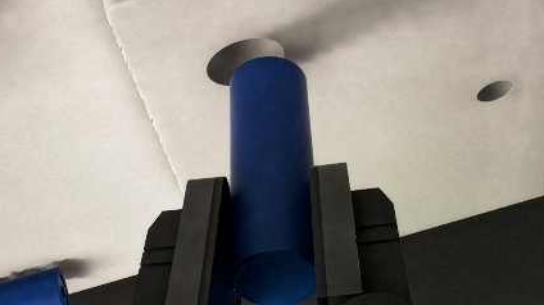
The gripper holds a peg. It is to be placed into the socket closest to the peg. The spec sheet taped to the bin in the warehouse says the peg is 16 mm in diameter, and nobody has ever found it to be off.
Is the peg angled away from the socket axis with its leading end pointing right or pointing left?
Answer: right
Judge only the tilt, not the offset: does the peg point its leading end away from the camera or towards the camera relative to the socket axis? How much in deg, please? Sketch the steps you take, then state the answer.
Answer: If it were straight, the peg would be seen about 58° from end-on
It's seen about 44° from end-on
Its back end leans 58 - 44 = 14° towards the camera, so its leading end points away from the camera
Answer: away, 14 degrees
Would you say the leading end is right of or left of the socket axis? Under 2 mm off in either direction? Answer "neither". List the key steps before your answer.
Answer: Leading end at [268, 83], socket at [245, 63]
Gap along the axis ≈ 7.3 mm
Pushed straight in, it lands at [259, 55]
Its miss has a component of 15.3 px right
Scale that way ≈ 4.69 px/mm
Offset = 15.3 / 4.69 = 3.3 mm
Answer: right
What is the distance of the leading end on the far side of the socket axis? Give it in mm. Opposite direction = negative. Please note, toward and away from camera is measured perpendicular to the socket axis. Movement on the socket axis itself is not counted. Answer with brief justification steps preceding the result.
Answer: Leading end at [268, 83], socket at [245, 63]
Gap along the axis ≈ 7.3 mm
Pushed straight in, it lands at [259, 55]
Its miss has a component of 3.5 px towards the camera
Scale that way ≈ 2.58 px/mm
Offset = 3.5 / 2.58 = 1.4 mm
Answer: -1.4
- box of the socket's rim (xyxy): [207, 38, 283, 86]
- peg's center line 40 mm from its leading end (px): [275, 238]
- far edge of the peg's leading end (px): [274, 109]
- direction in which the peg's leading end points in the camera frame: [0.01, -0.65, 0.76]
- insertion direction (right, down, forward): [-0.23, -0.78, 0.58]
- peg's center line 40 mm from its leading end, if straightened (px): [324, 258]
